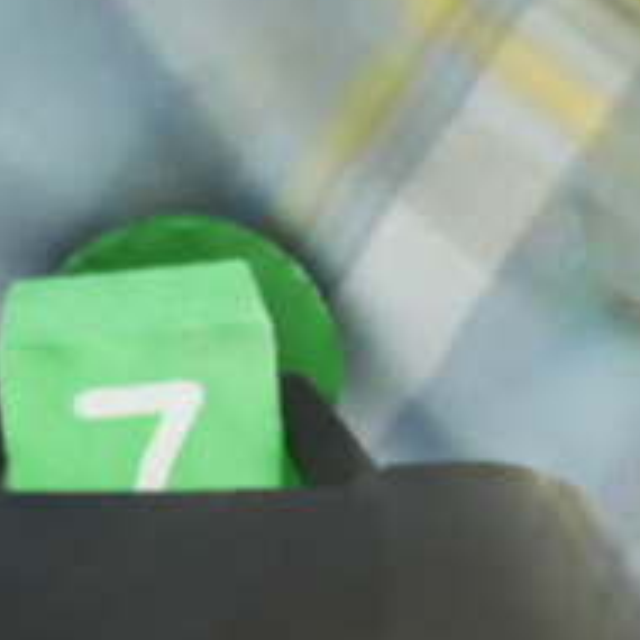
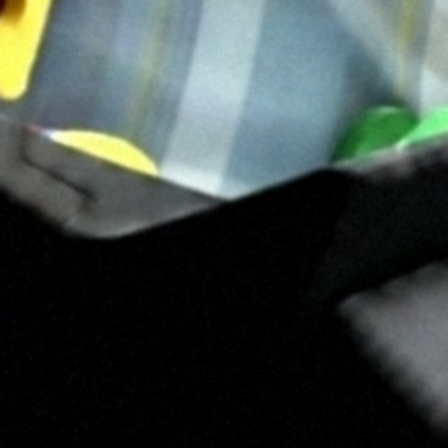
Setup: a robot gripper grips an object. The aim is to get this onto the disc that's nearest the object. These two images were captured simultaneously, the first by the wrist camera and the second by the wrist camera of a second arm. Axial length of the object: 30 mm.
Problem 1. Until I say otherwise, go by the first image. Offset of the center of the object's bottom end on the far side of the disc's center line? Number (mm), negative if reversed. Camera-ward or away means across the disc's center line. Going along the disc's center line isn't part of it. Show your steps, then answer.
The first image: leading end at (140, 381), disc at (181, 382)
The second image: leading end at (413, 197), disc at (390, 202)
Let g be the gap along the axis, d the offset away from the first image's camera, and s the offset to the right in the first image
s ≈ -5.4 mm
In the first image it looks -0.8 mm out along the axis: 0.39 g + 0.92 d + 0.03 s = -0.8
In the second image it looks 5.7 mm out along the axis: 0.82 g + 0.31 d + 0.48 s = 5.7
Solving: g = 12.4 mm, d = -5.9 mm
=> -5.9
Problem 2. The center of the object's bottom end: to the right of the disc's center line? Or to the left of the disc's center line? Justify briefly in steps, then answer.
Leading end at (140, 381), disc at (181, 382)
Gap along the axis ≈ 12.4 mm
Pushed straight on, it lands at (138, 346)
Its miss has a component of 40.1 px to the left
Scale that way ≈ 7.37 px/mm
Offset = 40.1 / 7.37 = 5.4 mm
=> left
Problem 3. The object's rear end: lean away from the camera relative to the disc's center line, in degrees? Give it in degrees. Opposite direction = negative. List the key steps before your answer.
Leading end at (140, 381)
30 mm back along its center line: (145, 467)
If it were straight, that would be at (146, 486)
The difference has a component of 19.2 px nearer to the camera
At about 8.14 px/mm, that's 19.2 / 8.14 = 2.4 mm
Its rear end leans asin(2.4 / 30) = 5° that way, so its leading end points further from the camera
=> -5
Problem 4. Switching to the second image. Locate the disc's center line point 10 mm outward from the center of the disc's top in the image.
(420, 207)
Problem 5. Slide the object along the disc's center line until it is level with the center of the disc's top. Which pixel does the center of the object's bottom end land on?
(375, 191)
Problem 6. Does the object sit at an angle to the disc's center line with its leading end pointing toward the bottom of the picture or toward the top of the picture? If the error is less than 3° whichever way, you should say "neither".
down
